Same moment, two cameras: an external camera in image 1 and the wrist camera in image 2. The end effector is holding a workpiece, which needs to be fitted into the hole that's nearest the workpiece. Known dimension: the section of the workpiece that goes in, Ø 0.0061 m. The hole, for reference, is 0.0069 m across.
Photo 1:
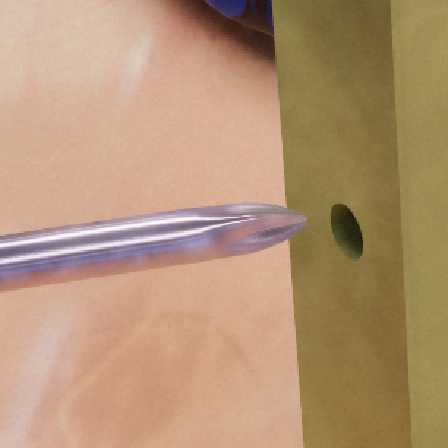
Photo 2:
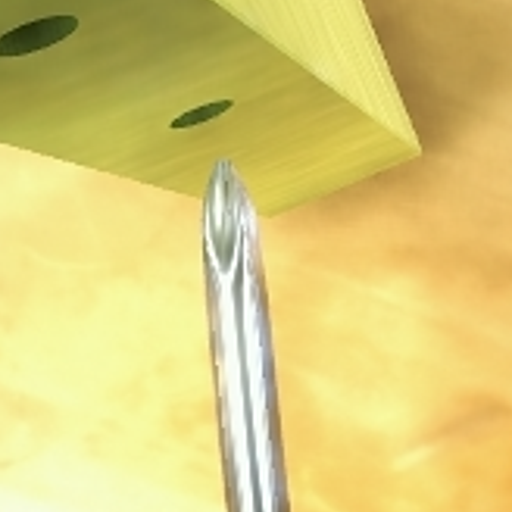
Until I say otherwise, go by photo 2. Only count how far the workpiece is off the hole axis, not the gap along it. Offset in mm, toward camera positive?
4.4 mm
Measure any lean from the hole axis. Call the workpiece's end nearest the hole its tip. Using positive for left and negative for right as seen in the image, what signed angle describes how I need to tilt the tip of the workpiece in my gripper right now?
15°
